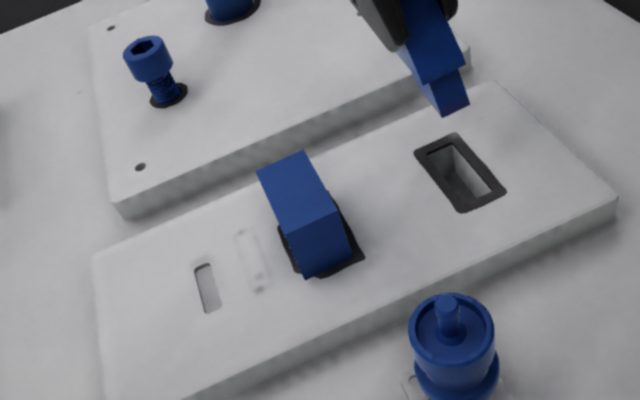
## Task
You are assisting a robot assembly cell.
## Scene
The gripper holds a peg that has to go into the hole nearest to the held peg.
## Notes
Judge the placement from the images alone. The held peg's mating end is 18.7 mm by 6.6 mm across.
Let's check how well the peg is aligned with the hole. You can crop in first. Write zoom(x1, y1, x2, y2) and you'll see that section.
zoom(280, 0, 640, 360)
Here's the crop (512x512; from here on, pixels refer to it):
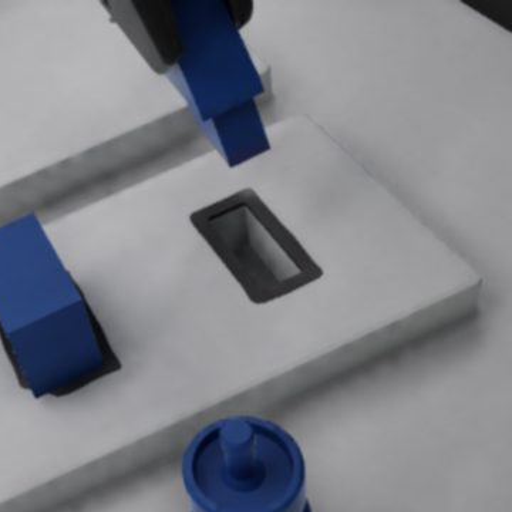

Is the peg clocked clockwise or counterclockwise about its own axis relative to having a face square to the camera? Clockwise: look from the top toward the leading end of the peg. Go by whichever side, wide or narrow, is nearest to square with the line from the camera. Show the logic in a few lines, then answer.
Across its leading end, its midline runs from (211, 144) to (249, 125)
Square to the camera, that would run from (211, 143) to (250, 127)
So it's rolled about 10° counterclockwise
Answer: Counterclockwise

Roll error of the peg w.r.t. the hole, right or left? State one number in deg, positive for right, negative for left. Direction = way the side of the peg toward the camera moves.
-6

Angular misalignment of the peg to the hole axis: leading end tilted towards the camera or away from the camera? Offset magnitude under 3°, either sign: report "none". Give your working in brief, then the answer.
If it were straight, the peg would be seen about 51° from end-on
It's seen about 61° from end-on
Its top leans 61 - 51 = 10° away from the camera, so its leading end points towards the camera
Answer: Towards

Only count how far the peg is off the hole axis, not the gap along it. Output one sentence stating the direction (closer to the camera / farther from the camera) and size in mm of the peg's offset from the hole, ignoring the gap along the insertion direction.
The peg is 8.4 mm farther from the camera.

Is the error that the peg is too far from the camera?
Yes

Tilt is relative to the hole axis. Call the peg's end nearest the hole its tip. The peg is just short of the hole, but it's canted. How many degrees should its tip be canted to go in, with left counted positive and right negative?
+12°

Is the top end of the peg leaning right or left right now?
Left
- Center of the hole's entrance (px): (253, 243)
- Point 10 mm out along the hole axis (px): (248, 200)
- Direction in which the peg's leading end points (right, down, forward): [0.42, 0.73, 0.54]
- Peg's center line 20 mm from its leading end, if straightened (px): (218, 25)
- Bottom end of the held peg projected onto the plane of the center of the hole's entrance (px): (239, 209)
